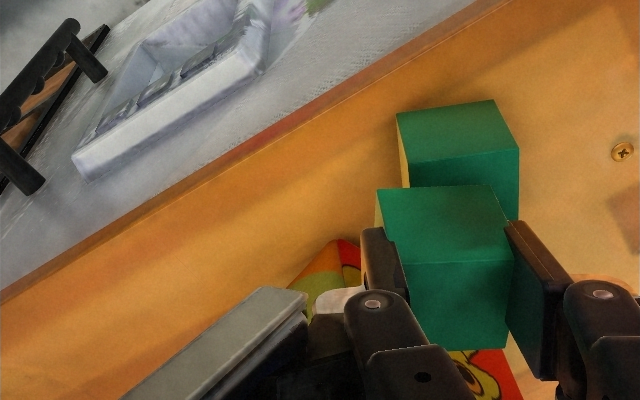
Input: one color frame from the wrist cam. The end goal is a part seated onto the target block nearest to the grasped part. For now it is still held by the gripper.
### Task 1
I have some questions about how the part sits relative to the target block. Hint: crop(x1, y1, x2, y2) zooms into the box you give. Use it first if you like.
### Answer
crop(310, 70, 610, 370)
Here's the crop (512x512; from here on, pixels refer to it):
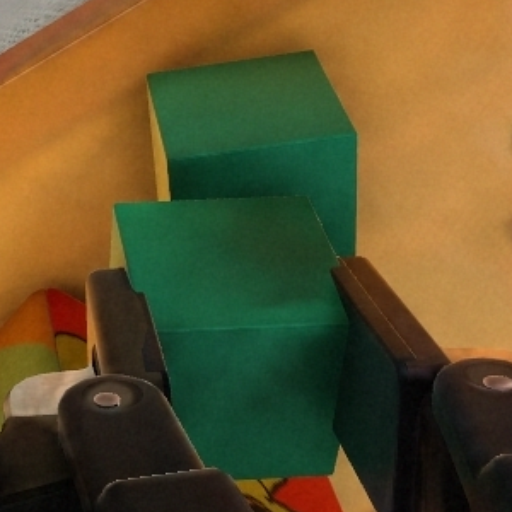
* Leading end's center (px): (202, 275)
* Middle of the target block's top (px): (265, 224)
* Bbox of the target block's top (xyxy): [165, 131, 359, 308]
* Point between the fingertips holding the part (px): (225, 316)
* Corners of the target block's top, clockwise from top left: (165, 158), (359, 131), (357, 284), (179, 308)
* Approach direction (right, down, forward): [-0.02, -0.56, 0.83]
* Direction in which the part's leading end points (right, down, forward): [-0.07, -0.58, 0.81]
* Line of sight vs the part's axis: 40 deg
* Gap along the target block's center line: 8.3 mm
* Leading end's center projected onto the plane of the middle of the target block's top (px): (194, 244)
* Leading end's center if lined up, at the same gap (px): (275, 254)
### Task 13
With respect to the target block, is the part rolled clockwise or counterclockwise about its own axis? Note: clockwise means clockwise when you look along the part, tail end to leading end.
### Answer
Clockwise
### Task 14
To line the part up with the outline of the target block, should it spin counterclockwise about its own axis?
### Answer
Yes
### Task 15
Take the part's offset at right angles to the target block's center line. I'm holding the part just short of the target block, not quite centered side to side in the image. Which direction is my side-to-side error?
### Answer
Leftward.
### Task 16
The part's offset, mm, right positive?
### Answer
-11.6 mm
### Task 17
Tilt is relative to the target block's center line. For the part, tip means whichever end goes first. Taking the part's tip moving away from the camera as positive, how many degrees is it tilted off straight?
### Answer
-2°
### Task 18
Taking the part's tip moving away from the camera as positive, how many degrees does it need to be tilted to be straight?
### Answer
2°
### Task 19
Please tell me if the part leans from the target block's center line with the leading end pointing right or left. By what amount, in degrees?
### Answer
2 deg left
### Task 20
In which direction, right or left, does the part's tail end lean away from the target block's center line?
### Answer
Right
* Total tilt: 3 deg
